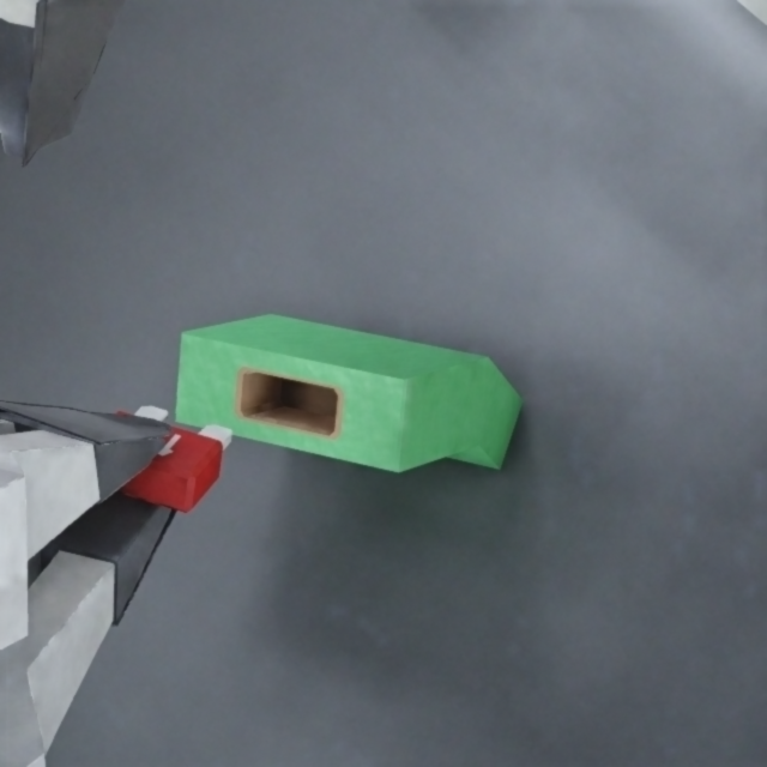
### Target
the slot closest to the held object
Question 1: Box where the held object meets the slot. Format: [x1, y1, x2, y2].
[10, 260, 480, 730]
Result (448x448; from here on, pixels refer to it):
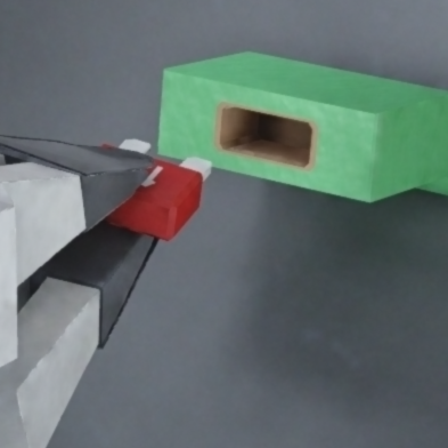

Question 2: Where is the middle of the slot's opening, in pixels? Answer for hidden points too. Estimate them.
(265, 136)

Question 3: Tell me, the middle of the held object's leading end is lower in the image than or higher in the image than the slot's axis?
higher

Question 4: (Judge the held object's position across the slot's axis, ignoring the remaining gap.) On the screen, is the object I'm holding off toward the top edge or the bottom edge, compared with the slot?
top

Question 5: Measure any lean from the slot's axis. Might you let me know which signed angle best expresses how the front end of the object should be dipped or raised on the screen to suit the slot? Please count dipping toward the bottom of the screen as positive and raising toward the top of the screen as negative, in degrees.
+18°

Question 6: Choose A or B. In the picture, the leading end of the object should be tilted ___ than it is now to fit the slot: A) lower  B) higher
A

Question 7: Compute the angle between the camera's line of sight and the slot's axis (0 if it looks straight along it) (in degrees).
33°

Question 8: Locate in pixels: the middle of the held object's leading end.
(172, 151)

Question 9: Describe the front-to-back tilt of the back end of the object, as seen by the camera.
Leaning toward the camera

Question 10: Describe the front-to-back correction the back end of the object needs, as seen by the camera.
Leaning away from the camera

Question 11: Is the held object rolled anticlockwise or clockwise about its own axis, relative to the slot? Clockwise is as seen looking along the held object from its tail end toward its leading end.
clockwise

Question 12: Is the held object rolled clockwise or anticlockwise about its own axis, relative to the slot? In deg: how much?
clockwise, 9°

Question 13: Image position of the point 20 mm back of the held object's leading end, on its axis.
(128, 199)

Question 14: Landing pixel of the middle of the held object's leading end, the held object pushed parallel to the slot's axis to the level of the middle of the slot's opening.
(289, 121)

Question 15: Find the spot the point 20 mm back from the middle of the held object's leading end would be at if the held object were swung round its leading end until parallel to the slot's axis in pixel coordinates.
(107, 168)

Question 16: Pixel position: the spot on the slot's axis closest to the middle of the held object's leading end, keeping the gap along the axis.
(147, 167)

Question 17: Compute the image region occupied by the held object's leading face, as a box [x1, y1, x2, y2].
[131, 135, 214, 166]

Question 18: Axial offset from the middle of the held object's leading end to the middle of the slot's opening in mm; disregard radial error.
40.6 mm

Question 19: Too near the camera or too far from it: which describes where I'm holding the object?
Too near the camera.

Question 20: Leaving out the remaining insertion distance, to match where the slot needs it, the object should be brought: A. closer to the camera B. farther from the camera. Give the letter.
B

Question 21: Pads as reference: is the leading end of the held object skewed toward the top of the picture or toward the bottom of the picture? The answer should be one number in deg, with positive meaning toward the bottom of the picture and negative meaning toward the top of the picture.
0
